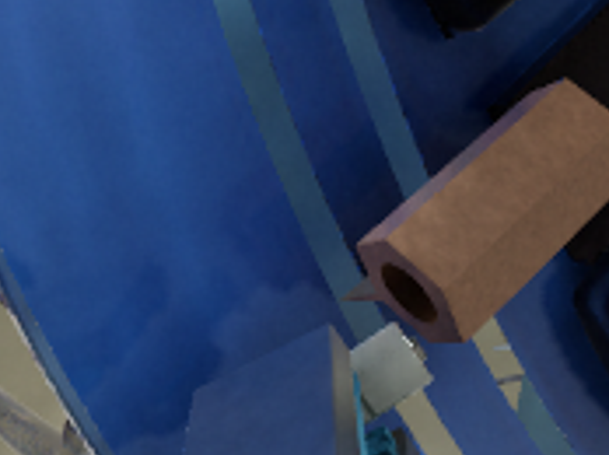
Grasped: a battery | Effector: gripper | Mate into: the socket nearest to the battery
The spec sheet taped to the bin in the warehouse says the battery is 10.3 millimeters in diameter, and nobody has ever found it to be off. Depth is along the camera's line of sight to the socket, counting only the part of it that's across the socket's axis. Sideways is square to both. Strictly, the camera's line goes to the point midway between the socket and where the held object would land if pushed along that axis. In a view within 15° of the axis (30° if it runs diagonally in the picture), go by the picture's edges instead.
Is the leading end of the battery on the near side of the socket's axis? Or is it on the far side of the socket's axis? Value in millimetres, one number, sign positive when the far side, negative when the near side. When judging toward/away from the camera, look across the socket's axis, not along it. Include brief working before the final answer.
Leading end at [420, 346], socket at [408, 293]
Gap along the axis ≈ 5.9 mm
Pushed straight in, it lands at [448, 320]
Its miss has a component of 10.6 px to the near side
Scale that way ≈ 2.43 px/mm
Offset = 10.6 / 2.43 = 4.4 mm
Answer: -4.4
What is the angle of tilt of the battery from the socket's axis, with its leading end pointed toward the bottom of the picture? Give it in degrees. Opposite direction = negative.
9
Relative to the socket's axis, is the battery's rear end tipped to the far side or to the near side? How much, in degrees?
19 degrees to the far side
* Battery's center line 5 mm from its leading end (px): [391, 365]
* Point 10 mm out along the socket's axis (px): [361, 336]
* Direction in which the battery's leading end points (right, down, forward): [0.83, -0.55, 0.09]
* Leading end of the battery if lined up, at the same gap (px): [381, 318]
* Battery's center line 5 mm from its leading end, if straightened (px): [396, 368]
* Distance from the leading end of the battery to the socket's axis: 8.2 mm
